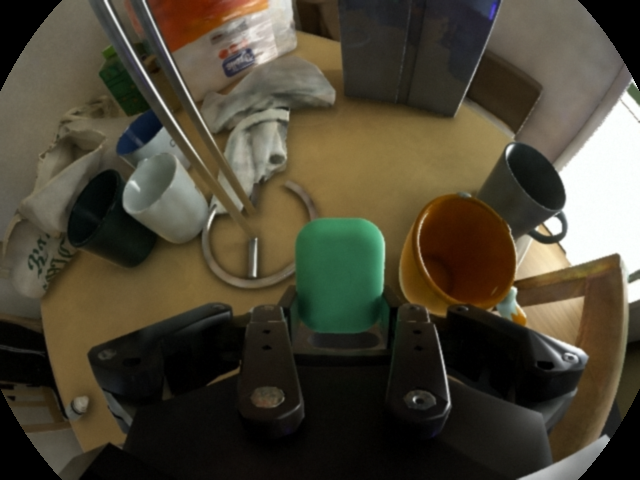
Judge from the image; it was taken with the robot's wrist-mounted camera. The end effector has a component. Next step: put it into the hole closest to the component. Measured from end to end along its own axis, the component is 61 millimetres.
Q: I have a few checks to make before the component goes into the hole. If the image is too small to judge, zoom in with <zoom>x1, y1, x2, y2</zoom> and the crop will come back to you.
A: <zoom>180, 180, 450, 450</zoom>
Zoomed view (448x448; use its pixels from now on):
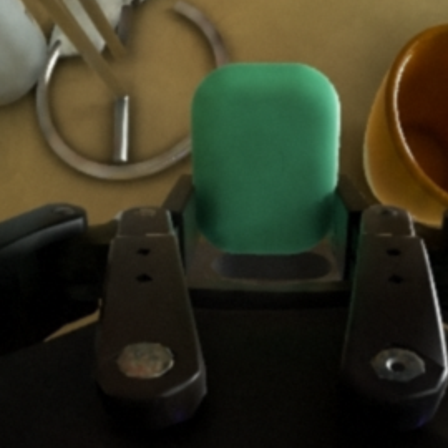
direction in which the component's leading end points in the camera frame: [0.01, 0.99, 0.11]
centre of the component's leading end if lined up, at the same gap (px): (273,222)
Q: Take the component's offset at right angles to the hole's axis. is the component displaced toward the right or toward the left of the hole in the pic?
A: toward the left
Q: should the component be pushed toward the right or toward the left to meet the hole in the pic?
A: toward the right
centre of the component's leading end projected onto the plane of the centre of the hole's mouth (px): (261,297)
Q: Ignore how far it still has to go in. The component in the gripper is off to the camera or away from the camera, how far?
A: To the camera, 25.7 mm.
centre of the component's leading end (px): (263,249)
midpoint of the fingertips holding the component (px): (264,202)
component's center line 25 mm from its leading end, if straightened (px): (265,177)
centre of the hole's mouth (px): (271,265)
